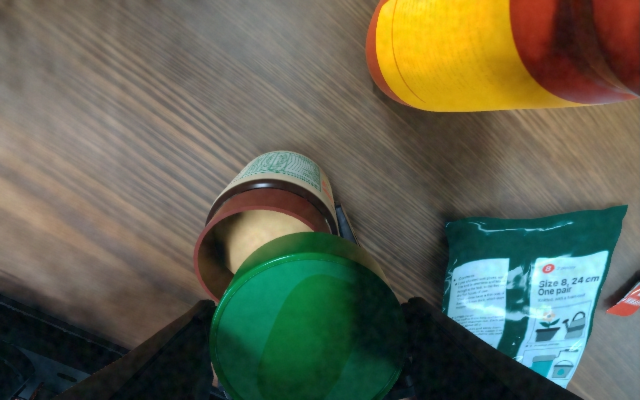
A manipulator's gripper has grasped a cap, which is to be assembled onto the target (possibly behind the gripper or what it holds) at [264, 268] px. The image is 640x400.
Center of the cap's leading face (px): (310, 310)
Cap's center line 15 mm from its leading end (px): (309, 336)
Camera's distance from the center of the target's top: 11.8 cm
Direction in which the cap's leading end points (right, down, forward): [-0.03, -0.18, 0.98]
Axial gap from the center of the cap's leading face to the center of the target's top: 10.5 mm
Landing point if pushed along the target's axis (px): (310, 291)

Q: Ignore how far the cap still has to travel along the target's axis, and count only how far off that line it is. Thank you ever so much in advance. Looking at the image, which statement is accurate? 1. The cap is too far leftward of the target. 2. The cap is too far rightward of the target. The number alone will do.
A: 2

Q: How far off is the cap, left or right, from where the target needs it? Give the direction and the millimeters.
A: 21.0 mm right

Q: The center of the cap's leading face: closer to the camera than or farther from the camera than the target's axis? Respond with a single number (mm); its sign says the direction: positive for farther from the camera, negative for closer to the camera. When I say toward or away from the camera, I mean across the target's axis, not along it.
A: +9.8

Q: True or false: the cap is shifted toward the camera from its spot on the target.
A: False

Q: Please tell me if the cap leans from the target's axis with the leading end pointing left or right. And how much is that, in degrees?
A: 1° right

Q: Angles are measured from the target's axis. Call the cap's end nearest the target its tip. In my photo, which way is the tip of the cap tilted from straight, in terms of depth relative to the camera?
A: Away from the camera
